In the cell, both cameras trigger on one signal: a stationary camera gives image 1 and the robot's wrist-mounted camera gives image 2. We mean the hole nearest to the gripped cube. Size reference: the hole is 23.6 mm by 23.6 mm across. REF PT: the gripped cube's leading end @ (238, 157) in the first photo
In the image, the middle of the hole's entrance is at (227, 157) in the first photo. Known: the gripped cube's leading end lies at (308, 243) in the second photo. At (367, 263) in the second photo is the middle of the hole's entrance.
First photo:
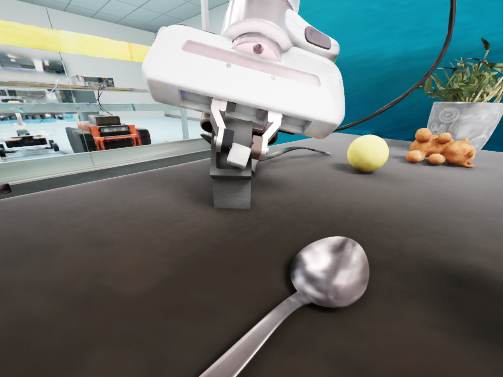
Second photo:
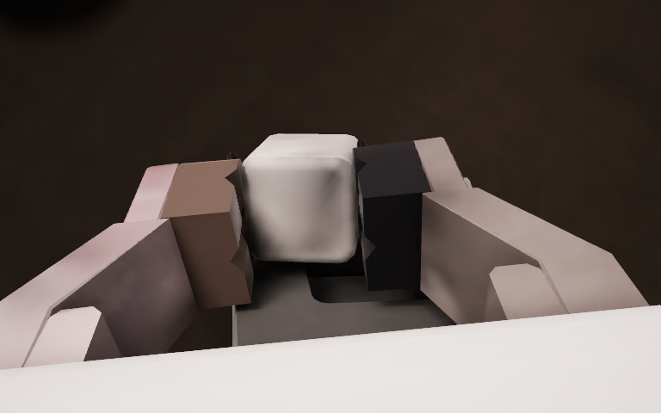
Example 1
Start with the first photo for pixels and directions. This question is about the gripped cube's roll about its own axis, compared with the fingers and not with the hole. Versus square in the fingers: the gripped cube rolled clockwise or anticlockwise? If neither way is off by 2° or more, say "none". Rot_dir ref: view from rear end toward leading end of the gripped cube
Clockwise

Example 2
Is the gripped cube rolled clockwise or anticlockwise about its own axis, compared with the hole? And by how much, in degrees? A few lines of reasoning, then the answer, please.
Across its leading end, its midline runs from (230, 155) to (247, 160)
Matched to the hole, that would run from (229, 157) to (247, 158)
So it's rolled about 17° clockwise
Final answer: 17° clockwise

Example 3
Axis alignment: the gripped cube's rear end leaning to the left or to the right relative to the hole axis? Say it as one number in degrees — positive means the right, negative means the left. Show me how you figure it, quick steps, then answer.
Leading end at (238, 157)
10 mm back along its center line: (238, 156)
If it were straight, that would be at (238, 154)
The difference has a component of 0.5 px to the right
At about 1.05 px/mm, that's 0.5 / 1.05 = 0.5 mm
Its rear end leans asin(0.5 / 10) = 3° that way, so its leading end points to the left
Final answer: 3

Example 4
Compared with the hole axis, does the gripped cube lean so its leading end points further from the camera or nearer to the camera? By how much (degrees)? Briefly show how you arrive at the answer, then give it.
Leading end at (238, 157)
10 mm back along its center line: (238, 156)
If it were straight, that would be at (238, 154)
The difference has a component of 1.4 px nearer to the camera
At about 1.01 px/mm, that's 1.4 / 1.01 = 1.4 mm
Its rear end leans asin(1.4 / 10) = 8° that way, so its leading end points further from the camera
Final answer: 8° further

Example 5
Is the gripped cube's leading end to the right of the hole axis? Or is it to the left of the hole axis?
Right

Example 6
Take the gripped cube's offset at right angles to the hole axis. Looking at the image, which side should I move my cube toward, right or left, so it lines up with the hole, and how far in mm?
Left, 10.4 mm

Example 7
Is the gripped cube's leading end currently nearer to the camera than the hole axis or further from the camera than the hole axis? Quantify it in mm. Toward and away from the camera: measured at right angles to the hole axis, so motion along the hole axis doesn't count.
4.1 mm nearer

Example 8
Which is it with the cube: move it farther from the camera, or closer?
Move it farther from the camera, 4.1 mm.
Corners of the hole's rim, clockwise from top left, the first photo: (216, 146), (239, 146), (239, 169), (215, 168)
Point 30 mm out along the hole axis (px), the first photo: (224, 147)
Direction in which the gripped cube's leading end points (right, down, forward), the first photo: [-0.09, 0.04, 1.00]
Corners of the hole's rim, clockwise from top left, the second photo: (296, 233), (409, 232), (450, 298), (313, 303)
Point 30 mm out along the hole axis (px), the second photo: (387, 105)
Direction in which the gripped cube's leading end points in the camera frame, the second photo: [0.02, 0.94, 0.34]
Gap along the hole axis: 3.8 mm
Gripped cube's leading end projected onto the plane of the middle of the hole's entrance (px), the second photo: (307, 261)
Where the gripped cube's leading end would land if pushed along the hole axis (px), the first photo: (238, 159)

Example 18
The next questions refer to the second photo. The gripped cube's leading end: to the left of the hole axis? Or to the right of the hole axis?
Left

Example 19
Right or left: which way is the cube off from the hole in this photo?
It's off to the left.
